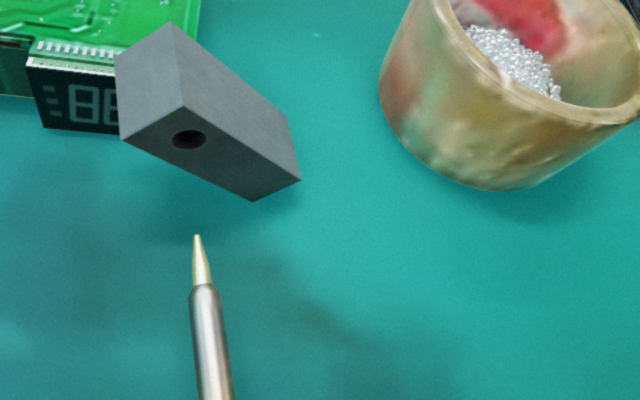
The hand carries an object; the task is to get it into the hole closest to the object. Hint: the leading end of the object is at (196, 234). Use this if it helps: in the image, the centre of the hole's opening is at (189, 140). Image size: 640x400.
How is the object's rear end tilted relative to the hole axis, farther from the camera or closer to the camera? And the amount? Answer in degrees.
1° closer

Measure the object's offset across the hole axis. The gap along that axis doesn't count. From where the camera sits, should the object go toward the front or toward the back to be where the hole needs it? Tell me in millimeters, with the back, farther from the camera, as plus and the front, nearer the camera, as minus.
-2 mm

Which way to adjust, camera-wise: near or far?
Near.
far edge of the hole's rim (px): (190, 149)
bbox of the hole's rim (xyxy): [171, 130, 206, 149]
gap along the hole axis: 26 mm
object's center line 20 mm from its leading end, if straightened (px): (207, 312)
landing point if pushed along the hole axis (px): (183, 144)
